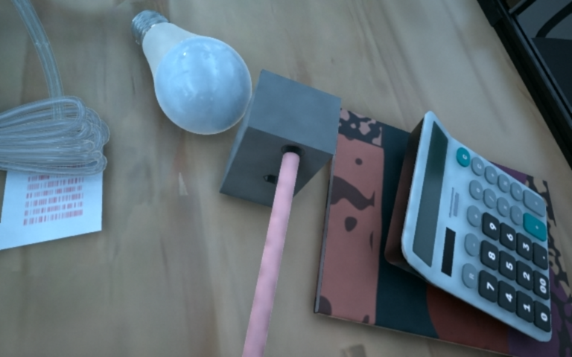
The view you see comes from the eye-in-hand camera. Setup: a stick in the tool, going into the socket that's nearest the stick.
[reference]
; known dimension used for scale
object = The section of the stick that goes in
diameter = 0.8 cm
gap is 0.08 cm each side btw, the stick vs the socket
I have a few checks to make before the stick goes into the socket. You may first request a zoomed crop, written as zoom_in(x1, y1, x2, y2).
zoom_in(250, 120, 350, 220)
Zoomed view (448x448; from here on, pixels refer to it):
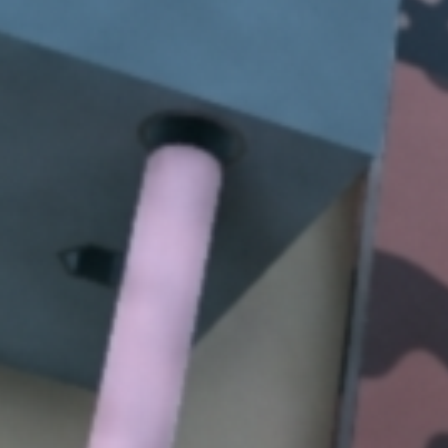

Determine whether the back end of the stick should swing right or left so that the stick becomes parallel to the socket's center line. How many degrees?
1 degree right

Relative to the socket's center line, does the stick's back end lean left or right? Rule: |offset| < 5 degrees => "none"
none

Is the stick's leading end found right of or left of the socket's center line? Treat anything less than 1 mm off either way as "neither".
neither

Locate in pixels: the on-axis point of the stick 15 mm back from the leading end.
(161, 285)

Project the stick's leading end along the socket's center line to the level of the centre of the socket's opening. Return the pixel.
(189, 141)

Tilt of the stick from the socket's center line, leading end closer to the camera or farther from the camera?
Closer

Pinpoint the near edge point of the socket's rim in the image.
(196, 116)

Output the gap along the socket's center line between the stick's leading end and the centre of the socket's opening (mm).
1.6

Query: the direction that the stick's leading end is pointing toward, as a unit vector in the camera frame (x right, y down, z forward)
[0.18, -0.94, 0.29]

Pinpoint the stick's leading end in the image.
(187, 154)

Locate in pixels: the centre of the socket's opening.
(191, 140)

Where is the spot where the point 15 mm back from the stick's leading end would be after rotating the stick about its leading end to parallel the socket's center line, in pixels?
(164, 275)

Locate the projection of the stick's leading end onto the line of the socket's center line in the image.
(189, 153)
